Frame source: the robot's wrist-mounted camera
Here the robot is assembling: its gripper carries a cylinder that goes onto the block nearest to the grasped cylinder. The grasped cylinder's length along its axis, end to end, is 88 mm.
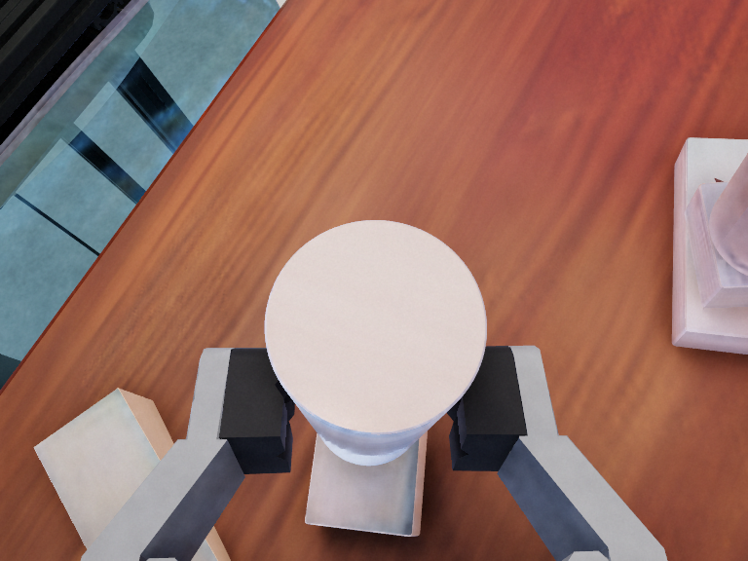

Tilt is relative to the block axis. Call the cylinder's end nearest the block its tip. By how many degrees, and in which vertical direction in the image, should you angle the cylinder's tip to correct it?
3° down
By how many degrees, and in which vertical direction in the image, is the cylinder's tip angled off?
3° up
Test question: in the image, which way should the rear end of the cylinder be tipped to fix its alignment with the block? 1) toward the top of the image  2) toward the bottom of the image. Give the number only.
1
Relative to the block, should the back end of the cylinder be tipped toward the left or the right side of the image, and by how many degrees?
Toward the left side, 12 degrees
